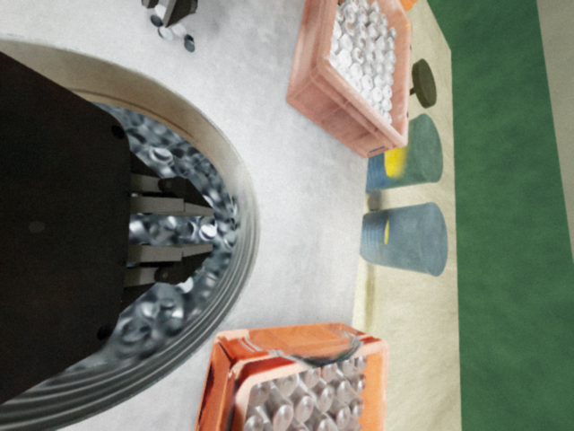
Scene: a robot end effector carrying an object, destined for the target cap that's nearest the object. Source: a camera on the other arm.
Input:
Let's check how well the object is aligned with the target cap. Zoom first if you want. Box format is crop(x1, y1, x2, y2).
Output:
crop(110, 0, 210, 100)
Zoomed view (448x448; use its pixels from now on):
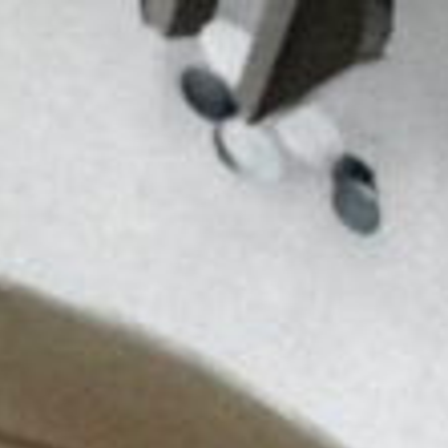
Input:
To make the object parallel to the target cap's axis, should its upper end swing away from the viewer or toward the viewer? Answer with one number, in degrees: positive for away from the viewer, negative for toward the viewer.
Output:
-3.7
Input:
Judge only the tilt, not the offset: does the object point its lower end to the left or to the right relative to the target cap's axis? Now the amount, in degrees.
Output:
3.1° left
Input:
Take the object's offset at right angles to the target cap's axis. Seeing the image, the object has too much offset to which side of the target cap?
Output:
The left
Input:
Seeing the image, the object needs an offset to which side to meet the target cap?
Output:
The right
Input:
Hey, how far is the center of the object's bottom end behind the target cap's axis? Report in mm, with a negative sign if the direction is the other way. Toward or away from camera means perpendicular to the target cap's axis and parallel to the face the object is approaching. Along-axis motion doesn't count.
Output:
6
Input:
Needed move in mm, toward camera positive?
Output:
6 mm
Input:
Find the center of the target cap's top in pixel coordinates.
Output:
(248, 147)
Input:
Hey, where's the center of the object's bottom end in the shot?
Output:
(237, 60)
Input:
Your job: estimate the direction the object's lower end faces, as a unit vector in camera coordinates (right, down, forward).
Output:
[-0.62, 0.14, 0.77]
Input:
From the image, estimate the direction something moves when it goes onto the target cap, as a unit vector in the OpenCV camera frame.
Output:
[-0.58, 0.08, 0.81]
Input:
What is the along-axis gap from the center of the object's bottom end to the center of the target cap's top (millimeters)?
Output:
23
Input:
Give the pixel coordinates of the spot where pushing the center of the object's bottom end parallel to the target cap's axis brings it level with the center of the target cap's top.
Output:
(234, 124)
